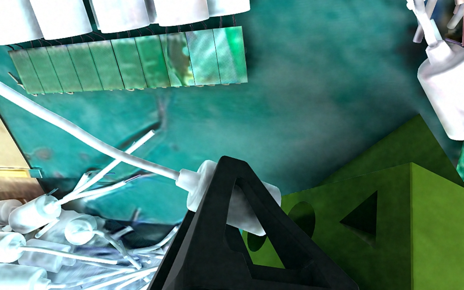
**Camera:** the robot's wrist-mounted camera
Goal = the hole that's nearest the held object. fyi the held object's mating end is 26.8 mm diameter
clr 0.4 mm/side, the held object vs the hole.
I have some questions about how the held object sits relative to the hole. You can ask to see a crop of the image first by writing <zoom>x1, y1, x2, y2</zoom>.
<zoom>80, 10, 360, 290</zoom>
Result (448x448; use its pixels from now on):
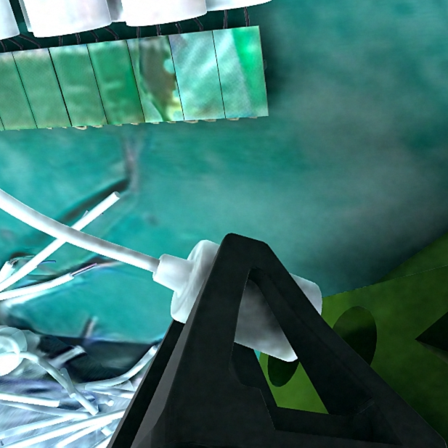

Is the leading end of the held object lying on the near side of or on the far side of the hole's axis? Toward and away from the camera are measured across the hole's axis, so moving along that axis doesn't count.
far side

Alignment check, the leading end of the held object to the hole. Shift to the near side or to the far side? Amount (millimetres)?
near side, 3 mm
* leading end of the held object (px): (300, 321)

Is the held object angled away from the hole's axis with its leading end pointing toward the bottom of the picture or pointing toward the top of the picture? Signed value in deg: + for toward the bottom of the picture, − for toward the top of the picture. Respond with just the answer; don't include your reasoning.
2
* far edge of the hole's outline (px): (328, 338)
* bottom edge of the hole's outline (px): (337, 387)
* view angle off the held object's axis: 65°
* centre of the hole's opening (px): (349, 346)

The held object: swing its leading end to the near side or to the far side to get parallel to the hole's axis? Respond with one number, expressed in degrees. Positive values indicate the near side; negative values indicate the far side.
-4

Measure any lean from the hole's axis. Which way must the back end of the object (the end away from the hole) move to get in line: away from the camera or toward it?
Toward it
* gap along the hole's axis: 19 mm
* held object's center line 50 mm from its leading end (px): (158, 266)
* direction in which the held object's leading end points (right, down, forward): [0.89, 0.39, 0.25]
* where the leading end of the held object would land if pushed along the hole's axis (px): (346, 337)

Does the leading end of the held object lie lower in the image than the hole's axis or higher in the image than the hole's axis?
higher

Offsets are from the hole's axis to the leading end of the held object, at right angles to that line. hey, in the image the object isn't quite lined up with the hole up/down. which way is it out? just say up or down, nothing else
up
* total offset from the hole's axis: 4 mm
